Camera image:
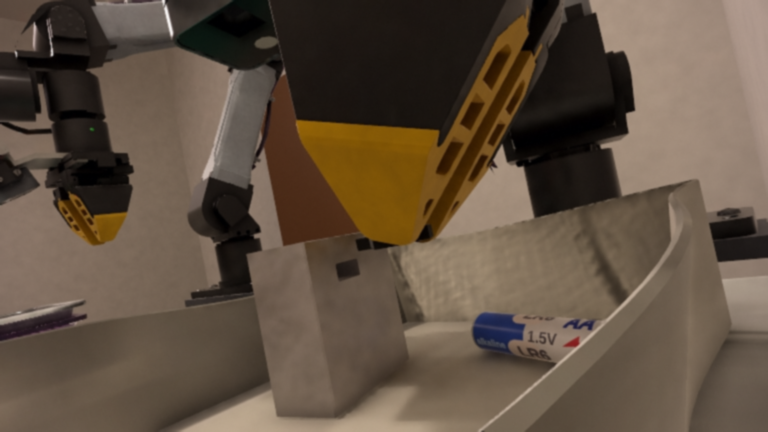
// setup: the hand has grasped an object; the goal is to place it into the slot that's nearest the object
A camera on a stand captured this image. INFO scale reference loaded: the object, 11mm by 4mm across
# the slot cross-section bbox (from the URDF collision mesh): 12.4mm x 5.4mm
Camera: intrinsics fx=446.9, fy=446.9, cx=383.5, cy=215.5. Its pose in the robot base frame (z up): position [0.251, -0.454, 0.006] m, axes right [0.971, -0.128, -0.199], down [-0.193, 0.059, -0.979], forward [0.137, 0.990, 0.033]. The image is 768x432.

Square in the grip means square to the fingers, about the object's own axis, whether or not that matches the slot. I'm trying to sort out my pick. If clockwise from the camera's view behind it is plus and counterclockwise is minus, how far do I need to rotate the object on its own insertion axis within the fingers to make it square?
5°
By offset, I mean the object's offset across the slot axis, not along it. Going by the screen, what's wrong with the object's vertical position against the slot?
It's high
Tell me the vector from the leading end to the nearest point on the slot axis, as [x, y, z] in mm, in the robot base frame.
[-0.5, -0.7, -7.0]
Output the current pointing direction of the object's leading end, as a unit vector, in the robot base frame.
[-0.82, 0.58, 0.01]
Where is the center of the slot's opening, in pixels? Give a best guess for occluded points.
(348, 269)
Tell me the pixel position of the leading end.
(359, 244)
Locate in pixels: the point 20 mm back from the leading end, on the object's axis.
(417, 233)
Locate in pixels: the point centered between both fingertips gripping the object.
(394, 241)
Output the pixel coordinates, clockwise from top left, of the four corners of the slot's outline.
(335, 264), (356, 258), (360, 274), (338, 281)
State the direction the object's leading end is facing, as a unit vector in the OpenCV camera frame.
[-0.87, 0.19, 0.46]
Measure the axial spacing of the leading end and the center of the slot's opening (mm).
5.1 mm
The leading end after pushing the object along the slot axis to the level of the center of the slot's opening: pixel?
(345, 246)
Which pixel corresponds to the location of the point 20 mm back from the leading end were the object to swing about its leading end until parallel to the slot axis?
(417, 233)
